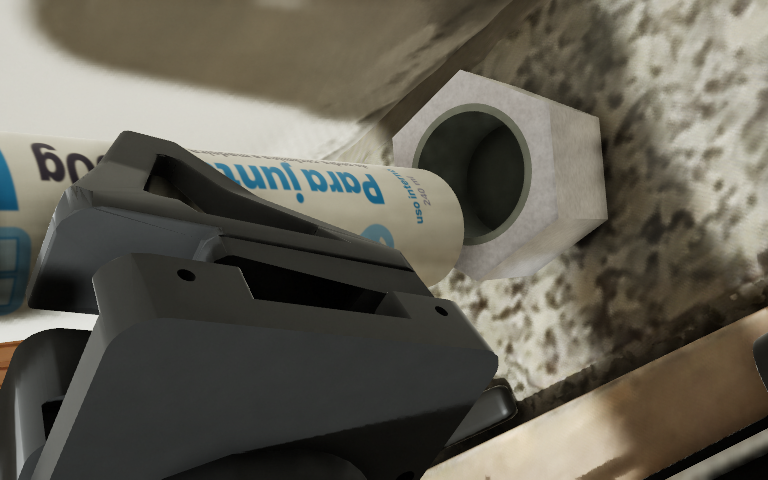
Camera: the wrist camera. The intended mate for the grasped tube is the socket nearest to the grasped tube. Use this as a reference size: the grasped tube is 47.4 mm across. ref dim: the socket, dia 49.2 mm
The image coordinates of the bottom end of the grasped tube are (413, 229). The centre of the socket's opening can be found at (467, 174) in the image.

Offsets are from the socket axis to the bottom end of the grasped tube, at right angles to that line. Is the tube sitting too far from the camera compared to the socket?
Yes
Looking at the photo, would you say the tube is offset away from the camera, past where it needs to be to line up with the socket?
Yes
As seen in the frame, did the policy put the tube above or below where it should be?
Below
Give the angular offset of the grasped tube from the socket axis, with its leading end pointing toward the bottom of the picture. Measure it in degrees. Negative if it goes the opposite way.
0
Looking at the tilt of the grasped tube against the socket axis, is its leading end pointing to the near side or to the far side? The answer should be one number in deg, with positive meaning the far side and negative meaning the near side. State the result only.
0
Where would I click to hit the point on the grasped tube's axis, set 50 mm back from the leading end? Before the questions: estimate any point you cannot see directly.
(325, 230)
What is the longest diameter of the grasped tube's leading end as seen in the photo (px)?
121 px
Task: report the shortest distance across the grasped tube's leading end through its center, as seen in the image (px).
97 px
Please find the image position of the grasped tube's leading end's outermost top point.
(415, 168)
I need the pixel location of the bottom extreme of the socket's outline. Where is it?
(464, 237)
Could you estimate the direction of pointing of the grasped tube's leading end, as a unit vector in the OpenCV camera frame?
[0.63, -0.02, 0.78]
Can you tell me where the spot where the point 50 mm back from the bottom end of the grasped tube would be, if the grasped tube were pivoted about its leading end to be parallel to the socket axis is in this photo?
(324, 229)
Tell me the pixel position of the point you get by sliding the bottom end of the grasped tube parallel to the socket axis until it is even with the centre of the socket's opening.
(431, 229)
